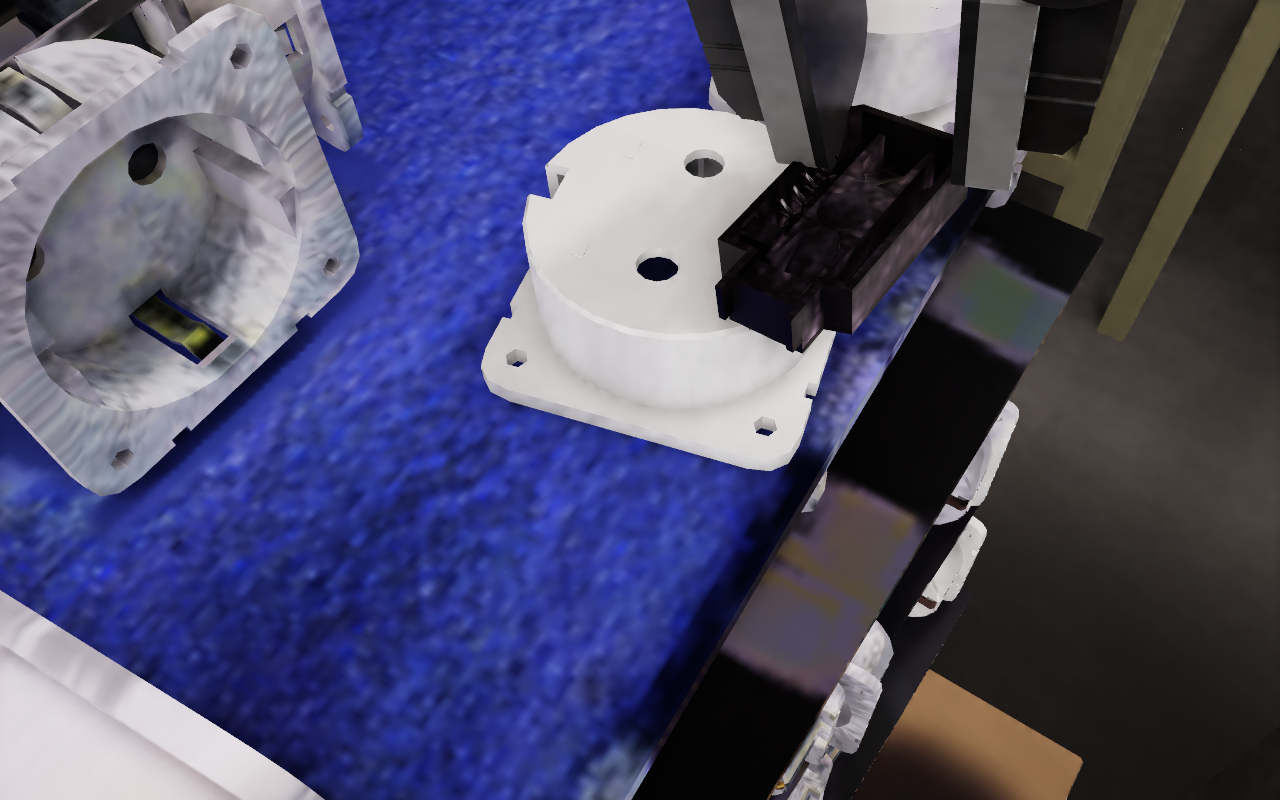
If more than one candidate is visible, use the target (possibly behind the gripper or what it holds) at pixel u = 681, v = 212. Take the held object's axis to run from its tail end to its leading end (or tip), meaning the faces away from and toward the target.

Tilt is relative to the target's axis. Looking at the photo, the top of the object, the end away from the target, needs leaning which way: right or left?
right

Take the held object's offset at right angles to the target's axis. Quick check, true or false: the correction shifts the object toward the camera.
False

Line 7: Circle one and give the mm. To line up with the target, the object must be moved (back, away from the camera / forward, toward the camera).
Back, away from the camera, 7.1 mm

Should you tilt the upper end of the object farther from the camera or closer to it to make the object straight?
closer

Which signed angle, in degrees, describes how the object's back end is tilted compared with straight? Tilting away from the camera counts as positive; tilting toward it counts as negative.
+2°

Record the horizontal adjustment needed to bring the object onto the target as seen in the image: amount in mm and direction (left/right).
20.2 mm left

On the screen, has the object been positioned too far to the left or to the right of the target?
It has been positioned too far to the right.
